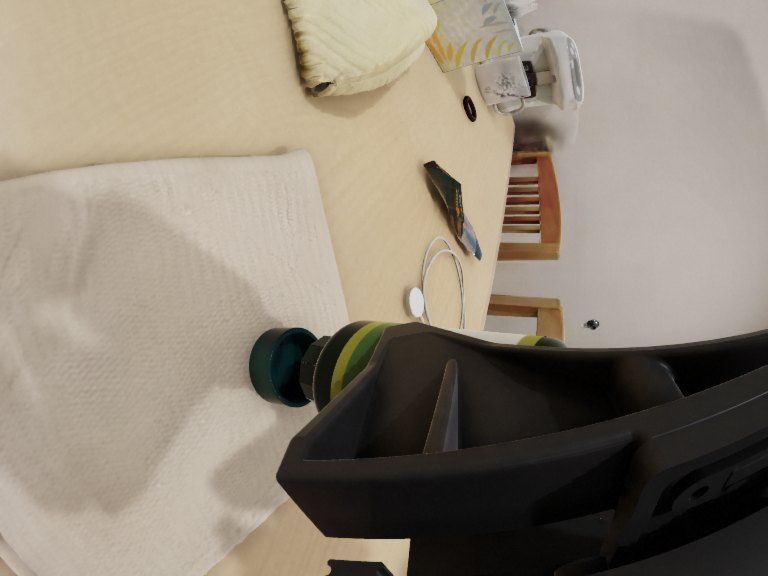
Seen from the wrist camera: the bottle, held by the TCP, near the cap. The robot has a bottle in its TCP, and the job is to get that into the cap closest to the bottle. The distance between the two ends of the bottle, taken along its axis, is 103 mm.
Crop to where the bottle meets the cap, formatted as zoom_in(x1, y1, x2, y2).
zoom_in(230, 290, 380, 440)
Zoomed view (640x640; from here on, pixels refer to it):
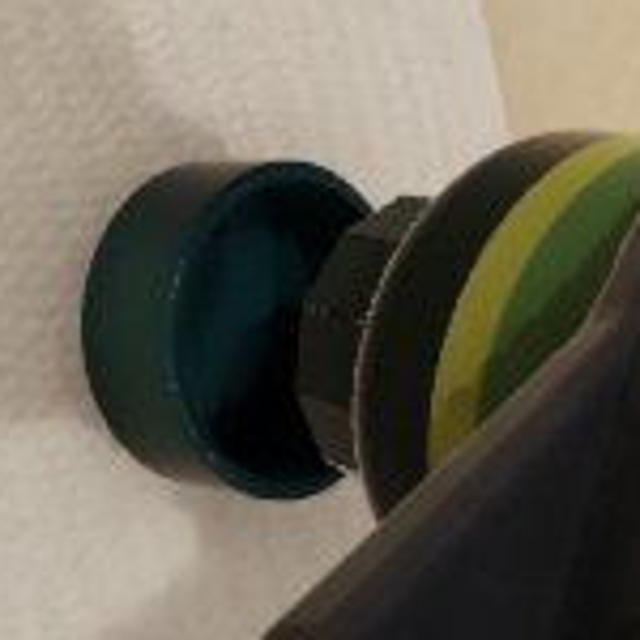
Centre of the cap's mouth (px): x=296, y=332
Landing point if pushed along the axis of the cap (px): x=310, y=335

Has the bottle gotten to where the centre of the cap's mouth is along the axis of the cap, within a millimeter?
No
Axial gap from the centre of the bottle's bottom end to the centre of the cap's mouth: 16 mm
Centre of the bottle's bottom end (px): x=418, y=344
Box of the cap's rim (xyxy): [181, 179, 396, 484]

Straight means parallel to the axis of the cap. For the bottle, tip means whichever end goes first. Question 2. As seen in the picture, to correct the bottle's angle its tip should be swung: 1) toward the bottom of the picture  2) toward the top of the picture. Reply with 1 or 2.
1

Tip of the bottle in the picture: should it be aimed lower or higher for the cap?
lower
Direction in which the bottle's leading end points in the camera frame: [-0.76, -0.02, 0.65]
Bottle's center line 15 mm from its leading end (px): x=516, y=370
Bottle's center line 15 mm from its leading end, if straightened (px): x=531, y=353

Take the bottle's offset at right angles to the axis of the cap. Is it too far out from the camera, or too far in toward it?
Too far out from the camera, 2 mm.

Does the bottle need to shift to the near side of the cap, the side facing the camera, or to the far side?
near

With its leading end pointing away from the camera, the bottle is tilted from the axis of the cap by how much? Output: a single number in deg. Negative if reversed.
8

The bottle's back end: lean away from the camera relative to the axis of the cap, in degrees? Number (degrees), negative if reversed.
-8
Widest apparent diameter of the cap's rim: 306 px
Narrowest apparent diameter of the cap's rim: 215 px
